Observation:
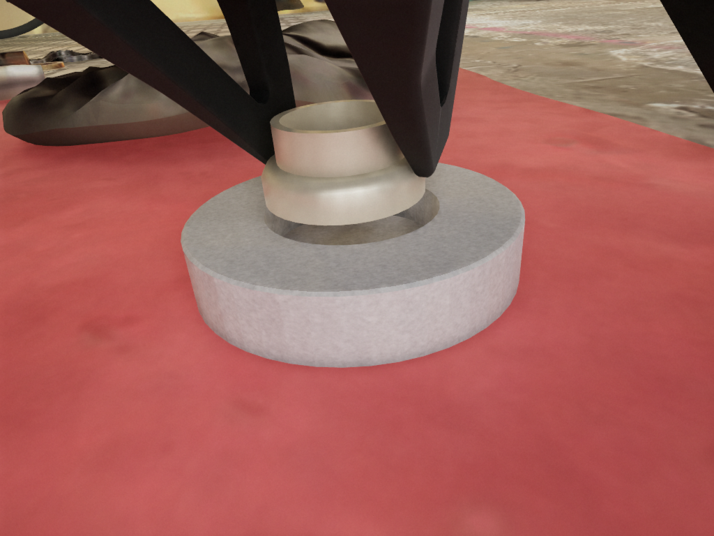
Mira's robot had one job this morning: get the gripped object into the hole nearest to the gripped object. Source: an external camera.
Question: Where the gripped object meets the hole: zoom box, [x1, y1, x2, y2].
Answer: [160, 0, 540, 380]
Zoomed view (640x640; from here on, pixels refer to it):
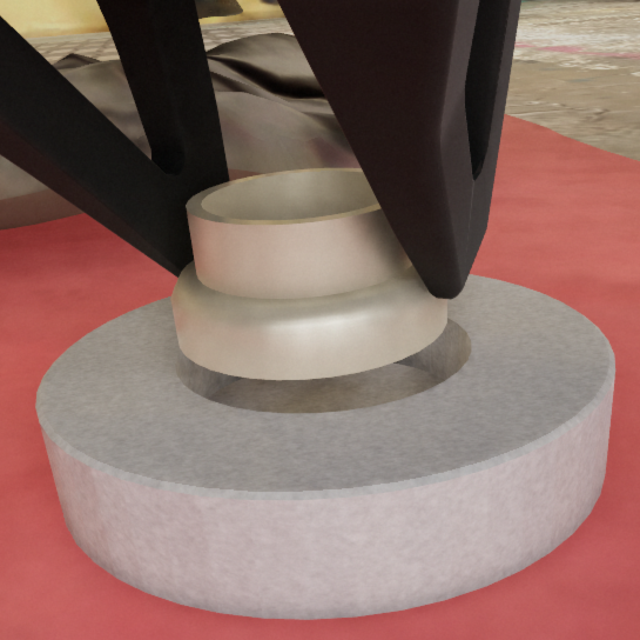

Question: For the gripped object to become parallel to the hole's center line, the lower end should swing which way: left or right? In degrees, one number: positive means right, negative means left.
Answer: -1

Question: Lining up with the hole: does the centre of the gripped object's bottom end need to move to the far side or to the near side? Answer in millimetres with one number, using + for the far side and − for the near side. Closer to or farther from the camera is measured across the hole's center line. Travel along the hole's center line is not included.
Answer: 2

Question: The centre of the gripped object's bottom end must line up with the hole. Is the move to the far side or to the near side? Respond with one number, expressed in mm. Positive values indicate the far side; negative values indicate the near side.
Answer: 2

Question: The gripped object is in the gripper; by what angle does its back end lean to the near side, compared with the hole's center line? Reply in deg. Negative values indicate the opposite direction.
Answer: 1

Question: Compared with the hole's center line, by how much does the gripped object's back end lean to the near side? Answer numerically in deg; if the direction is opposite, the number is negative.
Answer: 1

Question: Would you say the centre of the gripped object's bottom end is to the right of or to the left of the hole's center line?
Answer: Left

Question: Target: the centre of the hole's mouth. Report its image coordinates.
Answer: (322, 348)

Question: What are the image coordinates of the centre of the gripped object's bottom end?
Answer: (312, 322)

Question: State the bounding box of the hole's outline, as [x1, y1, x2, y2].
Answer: [176, 299, 471, 413]

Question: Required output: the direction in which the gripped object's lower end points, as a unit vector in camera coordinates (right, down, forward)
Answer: [0.08, 0.87, 0.50]

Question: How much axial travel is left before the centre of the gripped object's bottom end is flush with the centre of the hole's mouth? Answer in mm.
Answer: 5 mm

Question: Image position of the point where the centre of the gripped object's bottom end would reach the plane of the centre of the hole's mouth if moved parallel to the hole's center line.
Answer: (314, 353)

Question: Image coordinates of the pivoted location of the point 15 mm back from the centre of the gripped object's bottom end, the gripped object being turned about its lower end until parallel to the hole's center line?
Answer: (303, 215)
